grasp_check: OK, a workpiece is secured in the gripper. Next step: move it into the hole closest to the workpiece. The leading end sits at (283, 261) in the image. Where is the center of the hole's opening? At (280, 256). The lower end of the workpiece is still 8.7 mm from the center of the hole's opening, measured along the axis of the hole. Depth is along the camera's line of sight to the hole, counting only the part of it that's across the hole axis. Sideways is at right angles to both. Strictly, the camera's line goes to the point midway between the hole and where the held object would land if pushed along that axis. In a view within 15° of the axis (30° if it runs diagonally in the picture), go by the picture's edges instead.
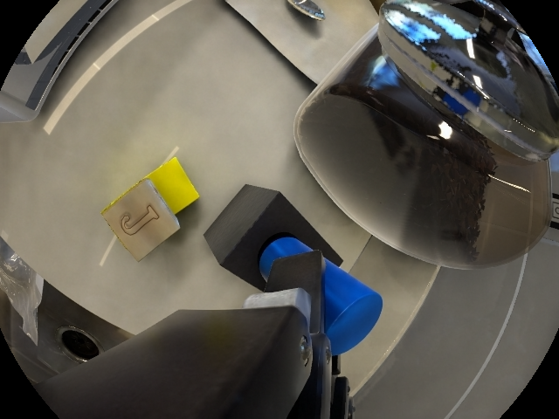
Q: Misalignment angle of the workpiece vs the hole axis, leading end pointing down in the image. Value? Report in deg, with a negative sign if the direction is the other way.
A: -4.1
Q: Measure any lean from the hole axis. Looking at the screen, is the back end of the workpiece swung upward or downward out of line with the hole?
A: downward
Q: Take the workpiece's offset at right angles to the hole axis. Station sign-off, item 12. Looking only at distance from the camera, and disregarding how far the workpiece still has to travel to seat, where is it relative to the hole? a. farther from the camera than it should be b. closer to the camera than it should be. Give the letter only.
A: b
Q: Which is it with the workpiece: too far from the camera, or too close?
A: Too close to the camera, 3.2 mm.
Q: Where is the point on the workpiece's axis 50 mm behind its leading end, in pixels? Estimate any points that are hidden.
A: (339, 313)
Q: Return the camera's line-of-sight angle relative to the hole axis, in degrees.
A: 37.9°
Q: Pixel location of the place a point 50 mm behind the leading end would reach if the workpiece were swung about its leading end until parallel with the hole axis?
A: (347, 307)
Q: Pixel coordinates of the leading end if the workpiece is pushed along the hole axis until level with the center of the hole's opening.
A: (275, 255)
